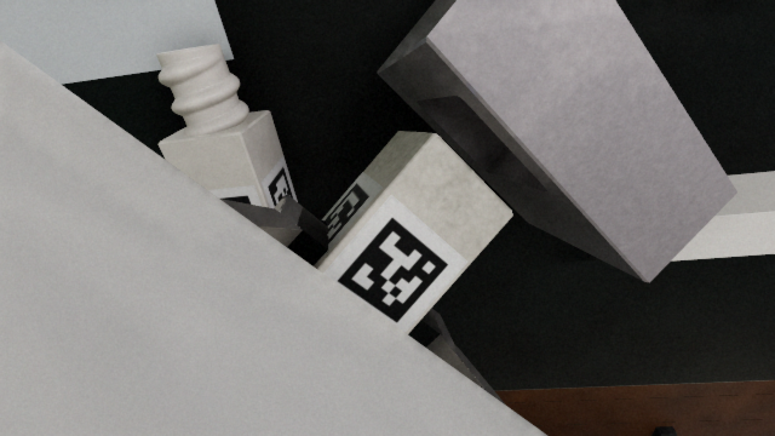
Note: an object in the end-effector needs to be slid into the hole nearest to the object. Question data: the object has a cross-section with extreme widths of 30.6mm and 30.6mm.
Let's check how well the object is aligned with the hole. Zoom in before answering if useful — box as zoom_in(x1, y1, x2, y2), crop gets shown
zoom_in(330, 60, 620, 350)
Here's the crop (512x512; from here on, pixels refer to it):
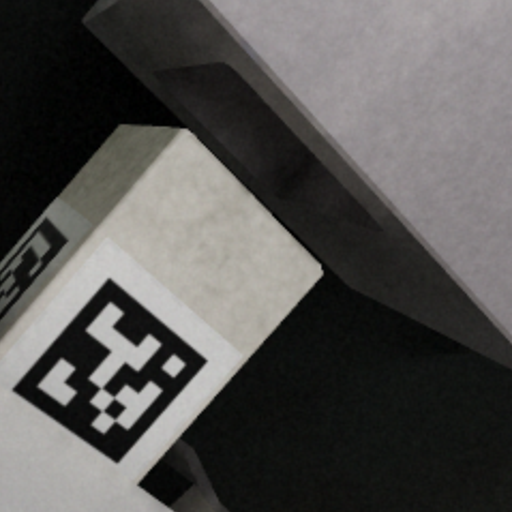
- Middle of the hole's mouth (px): (256, 144)
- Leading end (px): (215, 189)
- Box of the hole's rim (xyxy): [149, 60, 389, 235]
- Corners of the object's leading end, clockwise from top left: (121, 121), (186, 125), (328, 271), (234, 231)
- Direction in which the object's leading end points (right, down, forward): [0.65, -0.76, -0.04]
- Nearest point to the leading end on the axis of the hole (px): (216, 190)
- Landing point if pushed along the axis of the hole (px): (254, 144)

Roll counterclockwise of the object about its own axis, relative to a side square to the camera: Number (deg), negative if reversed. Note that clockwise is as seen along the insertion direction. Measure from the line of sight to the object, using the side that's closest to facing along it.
-23

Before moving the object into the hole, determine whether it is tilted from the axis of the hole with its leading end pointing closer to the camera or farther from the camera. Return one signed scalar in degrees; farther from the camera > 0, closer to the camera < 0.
3

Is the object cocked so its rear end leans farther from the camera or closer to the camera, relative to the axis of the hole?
Closer

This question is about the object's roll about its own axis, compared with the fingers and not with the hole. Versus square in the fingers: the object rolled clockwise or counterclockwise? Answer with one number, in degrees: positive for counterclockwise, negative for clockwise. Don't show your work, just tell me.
-1
